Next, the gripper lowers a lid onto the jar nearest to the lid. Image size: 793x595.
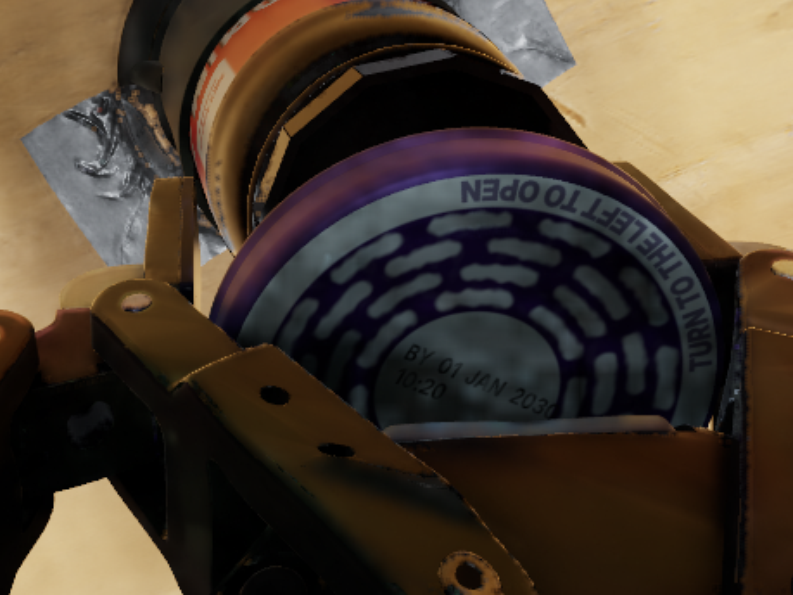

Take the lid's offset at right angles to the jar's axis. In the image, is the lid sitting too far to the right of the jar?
No

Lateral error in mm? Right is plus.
-10 mm

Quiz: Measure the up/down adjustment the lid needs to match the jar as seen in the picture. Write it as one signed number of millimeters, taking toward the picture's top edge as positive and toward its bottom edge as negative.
+4 mm

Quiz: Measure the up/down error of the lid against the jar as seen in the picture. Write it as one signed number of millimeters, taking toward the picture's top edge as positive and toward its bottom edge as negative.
-4 mm

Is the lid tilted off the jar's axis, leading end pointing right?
Yes

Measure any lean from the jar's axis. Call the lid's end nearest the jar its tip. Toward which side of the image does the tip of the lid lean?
Right

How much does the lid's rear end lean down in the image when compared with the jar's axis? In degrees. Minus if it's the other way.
+6

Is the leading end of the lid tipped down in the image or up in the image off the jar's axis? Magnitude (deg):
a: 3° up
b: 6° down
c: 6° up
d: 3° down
c
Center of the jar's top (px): (432, 229)
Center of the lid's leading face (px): (449, 355)
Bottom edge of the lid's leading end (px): (428, 547)
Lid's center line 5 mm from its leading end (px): (460, 379)
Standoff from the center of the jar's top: 35 mm
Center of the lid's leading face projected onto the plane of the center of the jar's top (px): (377, 254)
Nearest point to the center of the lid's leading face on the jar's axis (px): (519, 324)
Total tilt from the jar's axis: 7°
